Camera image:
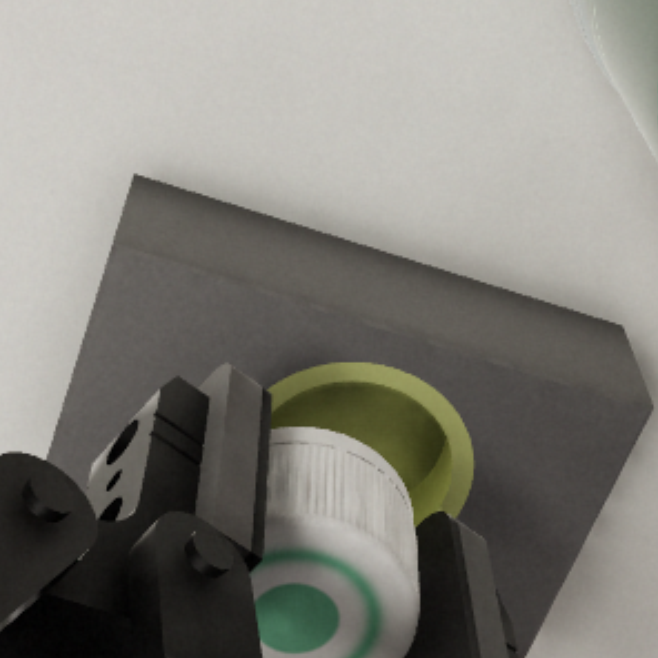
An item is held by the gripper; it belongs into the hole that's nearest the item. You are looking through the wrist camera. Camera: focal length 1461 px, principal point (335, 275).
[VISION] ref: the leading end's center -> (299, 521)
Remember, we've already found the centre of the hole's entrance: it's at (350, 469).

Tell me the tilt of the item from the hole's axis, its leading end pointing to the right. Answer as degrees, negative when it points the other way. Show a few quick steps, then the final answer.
Leading end at (299, 521)
10 mm back along its center line: (297, 568)
If it were straight, that would be at (297, 568)
The difference has a component of 0.8 px to the left
At about 7.93 px/mm, that's 0.8 / 7.93 = 0.1 mm
Its back end leans asin(0.1 / 10) = 1° that way, so its leading end points to the right
=> 1

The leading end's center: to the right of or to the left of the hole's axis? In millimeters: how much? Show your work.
Leading end at (299, 521), hole at (350, 469)
Gap along the axis ≈ 35.4 mm
Pushed straight in, it lands at (302, 384)
Its miss has a component of 47.4 px to the left
Scale that way ≈ 6.4 px/mm
Offset = 47.4 / 6.4 = 7.4 mm
=> left, 7.4 mm

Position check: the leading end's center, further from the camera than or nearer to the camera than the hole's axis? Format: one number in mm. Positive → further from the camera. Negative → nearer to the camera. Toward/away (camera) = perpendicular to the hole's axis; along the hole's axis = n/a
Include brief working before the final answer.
Leading end at (299, 521), hole at (350, 469)
Gap along the axis ≈ 35.4 mm
Pushed straight in, it lands at (302, 384)
Its miss has a component of 84.5 px nearer to the camera
Scale that way ≈ 5.44 px/mm
Offset = 84.5 / 5.44 = 15.5 mm
=> -15.5

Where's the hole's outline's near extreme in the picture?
(351, 380)

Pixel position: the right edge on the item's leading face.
(412, 521)

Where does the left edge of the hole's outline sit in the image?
(248, 469)

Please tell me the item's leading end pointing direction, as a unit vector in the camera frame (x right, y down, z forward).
[0.00, -0.45, 0.89]

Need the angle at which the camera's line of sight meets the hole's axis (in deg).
34°

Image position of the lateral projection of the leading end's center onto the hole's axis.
(354, 614)
